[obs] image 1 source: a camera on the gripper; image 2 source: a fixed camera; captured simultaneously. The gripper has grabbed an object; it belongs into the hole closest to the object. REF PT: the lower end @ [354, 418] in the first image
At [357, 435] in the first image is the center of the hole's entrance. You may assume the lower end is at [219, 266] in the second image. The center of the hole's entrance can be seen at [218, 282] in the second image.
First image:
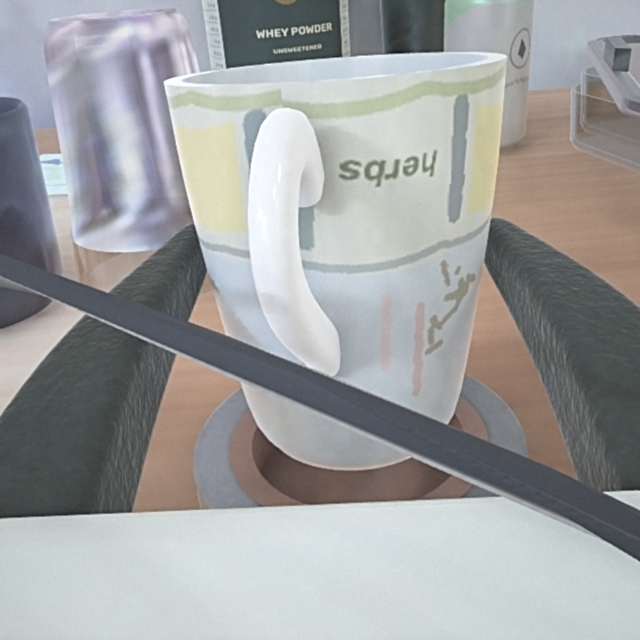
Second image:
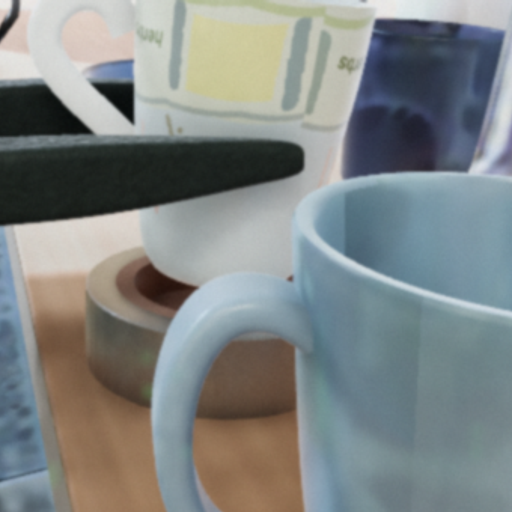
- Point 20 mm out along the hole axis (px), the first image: [353, 372]
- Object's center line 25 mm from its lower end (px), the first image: [349, 333]
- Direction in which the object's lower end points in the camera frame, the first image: [0.07, 0.91, 0.40]
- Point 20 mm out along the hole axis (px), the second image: [222, 225]
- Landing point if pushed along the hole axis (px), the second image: [218, 282]
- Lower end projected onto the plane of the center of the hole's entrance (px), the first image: [355, 436]

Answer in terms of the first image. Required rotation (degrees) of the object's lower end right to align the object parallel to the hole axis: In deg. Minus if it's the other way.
0

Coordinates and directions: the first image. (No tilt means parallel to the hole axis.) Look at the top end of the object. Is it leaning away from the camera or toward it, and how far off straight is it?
Away from the camera, 4 degrees

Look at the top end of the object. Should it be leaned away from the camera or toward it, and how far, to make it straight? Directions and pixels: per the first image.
Toward the camera, 4 degrees

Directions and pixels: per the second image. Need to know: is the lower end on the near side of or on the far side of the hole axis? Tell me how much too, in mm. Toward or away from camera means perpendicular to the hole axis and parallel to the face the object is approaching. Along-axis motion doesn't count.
0 mm
